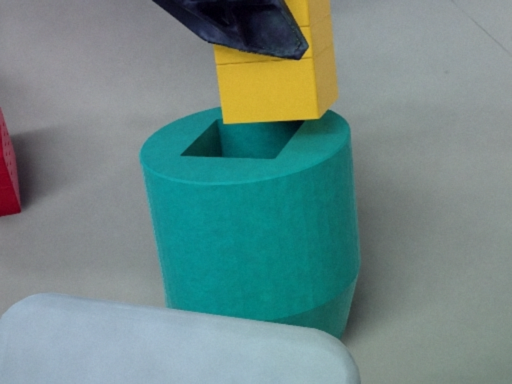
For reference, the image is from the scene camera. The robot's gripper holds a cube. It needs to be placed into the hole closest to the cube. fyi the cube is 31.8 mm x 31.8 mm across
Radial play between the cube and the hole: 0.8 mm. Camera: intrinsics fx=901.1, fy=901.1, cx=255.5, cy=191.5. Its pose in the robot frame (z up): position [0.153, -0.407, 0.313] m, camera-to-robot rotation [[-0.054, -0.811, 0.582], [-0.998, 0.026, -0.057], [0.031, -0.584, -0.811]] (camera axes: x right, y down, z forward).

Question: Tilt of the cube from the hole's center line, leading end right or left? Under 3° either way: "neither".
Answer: neither

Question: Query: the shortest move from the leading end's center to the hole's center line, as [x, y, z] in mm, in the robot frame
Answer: [0.3, 13.9, -2.1]

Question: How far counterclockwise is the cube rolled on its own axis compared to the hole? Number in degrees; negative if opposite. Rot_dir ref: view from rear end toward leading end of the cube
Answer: 5

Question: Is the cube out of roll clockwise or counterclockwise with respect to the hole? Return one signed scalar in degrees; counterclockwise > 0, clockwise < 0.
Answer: 5

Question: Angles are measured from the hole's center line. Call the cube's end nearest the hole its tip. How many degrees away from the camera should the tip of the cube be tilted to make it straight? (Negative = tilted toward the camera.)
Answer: 8°

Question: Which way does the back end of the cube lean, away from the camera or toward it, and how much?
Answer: Away from the camera, 8 degrees.

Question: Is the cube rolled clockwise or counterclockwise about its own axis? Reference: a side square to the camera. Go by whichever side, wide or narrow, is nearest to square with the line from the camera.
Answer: clockwise

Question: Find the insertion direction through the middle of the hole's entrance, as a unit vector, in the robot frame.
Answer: [-0.49, -0.12, -0.86]

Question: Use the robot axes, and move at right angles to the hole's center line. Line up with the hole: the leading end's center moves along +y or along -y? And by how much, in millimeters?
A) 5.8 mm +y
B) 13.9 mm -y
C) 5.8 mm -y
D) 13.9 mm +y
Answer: D

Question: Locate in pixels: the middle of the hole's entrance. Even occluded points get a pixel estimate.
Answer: (244, 137)

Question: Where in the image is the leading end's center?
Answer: (282, 110)

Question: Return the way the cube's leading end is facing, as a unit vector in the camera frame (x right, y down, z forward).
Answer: [0.12, 0.95, 0.28]

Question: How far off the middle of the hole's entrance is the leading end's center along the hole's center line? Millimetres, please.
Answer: 8.3 mm

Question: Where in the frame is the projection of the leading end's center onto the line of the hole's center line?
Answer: (241, 114)

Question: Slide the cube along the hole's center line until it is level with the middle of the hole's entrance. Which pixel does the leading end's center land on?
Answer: (285, 133)

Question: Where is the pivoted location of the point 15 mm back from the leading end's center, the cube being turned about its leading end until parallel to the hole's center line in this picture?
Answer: (278, 67)

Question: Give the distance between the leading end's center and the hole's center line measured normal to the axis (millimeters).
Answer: 14.0 mm
